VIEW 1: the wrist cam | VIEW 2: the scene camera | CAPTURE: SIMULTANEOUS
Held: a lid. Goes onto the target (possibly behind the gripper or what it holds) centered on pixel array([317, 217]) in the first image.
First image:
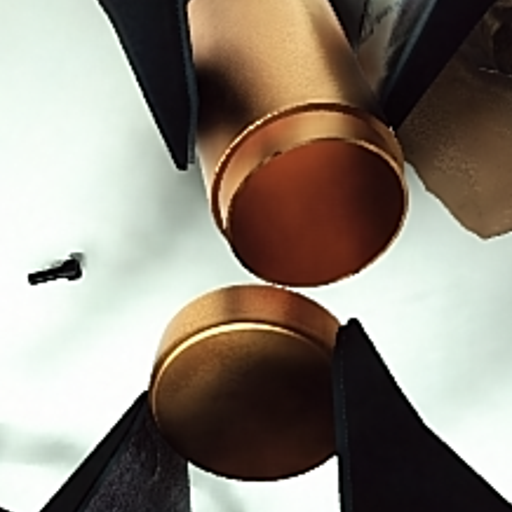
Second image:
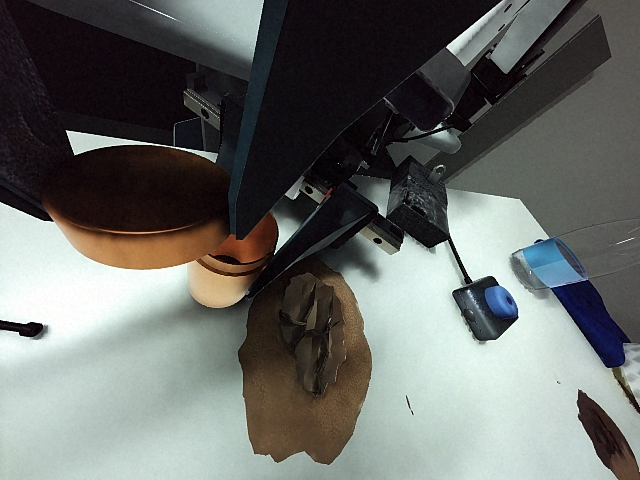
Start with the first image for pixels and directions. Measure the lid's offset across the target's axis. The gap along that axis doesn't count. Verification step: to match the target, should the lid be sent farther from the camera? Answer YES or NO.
NO
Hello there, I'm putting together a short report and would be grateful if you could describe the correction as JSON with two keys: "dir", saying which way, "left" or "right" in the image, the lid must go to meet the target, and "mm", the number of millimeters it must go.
{"dir": "right", "mm": 16.6}
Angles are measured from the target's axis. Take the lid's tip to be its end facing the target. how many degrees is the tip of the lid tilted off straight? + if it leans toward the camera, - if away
-12°
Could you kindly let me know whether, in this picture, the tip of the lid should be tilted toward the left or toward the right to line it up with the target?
The tip should be tilted toward the left.
